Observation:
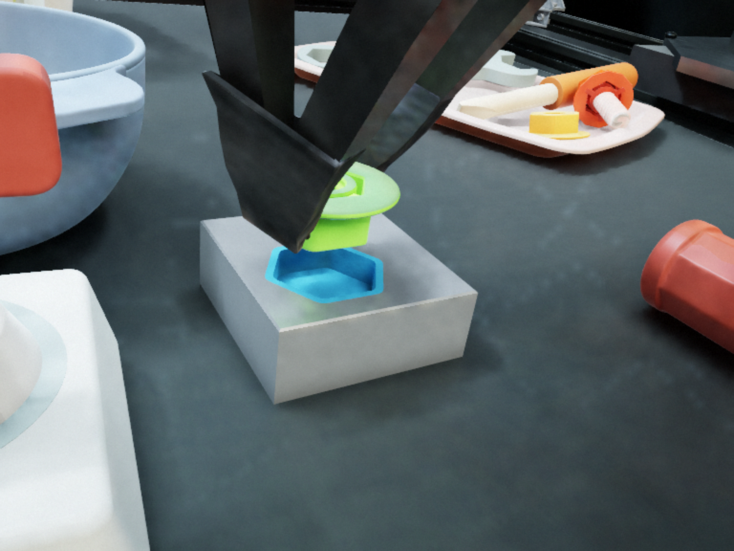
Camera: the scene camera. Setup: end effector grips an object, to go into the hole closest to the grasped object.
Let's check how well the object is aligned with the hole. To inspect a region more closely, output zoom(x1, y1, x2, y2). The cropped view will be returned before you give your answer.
zoom(180, 140, 420, 380)
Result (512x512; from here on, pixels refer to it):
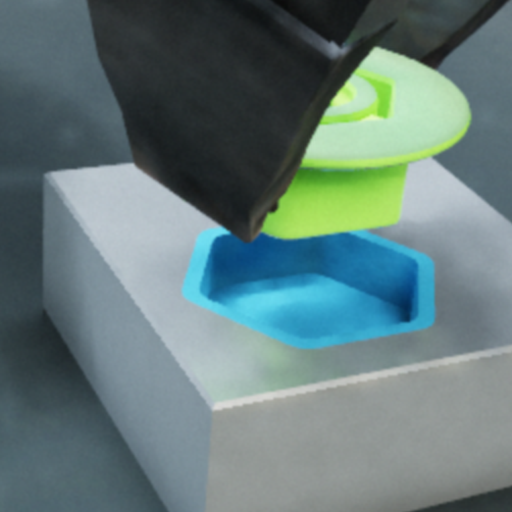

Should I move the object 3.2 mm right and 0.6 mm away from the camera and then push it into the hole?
Yes. It's already straight, so go ahead.

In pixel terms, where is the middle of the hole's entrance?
[312, 276]

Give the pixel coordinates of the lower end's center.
[293, 187]

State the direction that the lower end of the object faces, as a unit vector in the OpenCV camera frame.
[-0.12, 0.87, 0.47]

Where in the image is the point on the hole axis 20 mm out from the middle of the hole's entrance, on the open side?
[330, 117]

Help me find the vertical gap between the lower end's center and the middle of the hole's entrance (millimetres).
11.4 mm

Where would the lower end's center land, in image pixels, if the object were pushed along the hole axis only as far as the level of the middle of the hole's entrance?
[284, 275]

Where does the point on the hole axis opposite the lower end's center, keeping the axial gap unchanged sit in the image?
[322, 188]
